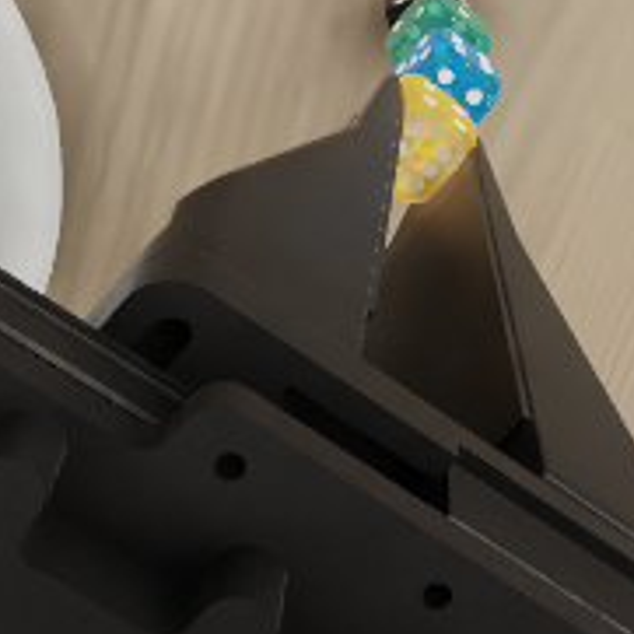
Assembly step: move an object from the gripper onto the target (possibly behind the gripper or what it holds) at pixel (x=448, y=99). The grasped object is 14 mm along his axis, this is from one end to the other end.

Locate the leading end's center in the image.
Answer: [414, 120]

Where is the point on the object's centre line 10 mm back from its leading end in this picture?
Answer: [414, 146]

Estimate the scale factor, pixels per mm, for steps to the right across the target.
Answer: 6.2

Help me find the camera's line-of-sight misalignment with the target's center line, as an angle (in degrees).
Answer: 22

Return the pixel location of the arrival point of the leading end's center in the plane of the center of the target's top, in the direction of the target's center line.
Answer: [412, 101]

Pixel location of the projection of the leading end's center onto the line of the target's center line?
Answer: [451, 118]

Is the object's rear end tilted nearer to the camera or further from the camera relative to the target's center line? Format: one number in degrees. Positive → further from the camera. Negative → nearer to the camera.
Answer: -1
